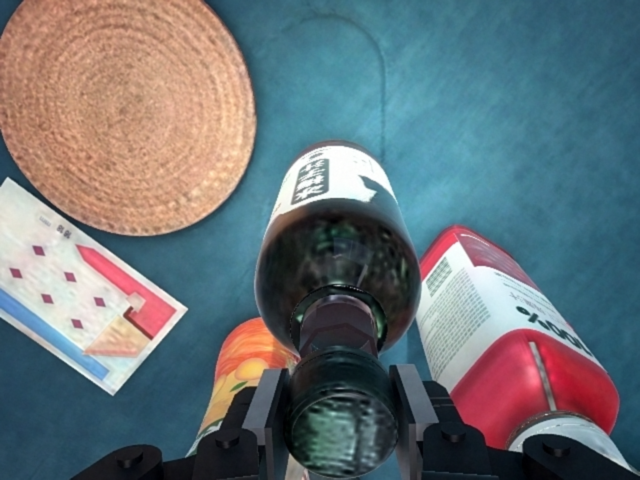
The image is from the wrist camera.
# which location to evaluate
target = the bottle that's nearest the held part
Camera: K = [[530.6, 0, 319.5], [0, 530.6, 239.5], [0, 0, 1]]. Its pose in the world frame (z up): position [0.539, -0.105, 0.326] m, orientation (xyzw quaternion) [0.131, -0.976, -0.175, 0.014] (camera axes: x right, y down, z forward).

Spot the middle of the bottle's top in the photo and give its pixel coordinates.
[339, 358]

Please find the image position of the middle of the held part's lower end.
[339, 390]

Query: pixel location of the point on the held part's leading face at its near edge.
[338, 344]

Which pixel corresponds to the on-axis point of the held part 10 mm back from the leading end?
[340, 413]

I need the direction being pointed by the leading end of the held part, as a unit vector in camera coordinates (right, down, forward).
[0.01, -0.35, 0.94]

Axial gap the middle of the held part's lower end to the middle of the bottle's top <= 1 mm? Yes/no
No

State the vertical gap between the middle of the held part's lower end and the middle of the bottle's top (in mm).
11.0

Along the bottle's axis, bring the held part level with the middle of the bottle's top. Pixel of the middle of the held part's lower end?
[338, 367]

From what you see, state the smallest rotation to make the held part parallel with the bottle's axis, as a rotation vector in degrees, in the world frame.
[0, 1, 0]

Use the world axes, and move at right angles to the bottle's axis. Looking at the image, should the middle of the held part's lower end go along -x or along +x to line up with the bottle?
+x

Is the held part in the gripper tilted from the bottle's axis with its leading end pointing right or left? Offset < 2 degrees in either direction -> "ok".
ok

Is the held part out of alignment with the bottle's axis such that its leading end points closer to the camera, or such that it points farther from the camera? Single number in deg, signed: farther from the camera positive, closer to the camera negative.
0

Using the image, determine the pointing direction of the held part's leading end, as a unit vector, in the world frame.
[0.01, 0.00, -1.00]

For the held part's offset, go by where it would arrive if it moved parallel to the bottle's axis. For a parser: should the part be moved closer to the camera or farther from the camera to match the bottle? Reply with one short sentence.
It should be moved closer to the camera.

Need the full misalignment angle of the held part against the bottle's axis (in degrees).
1
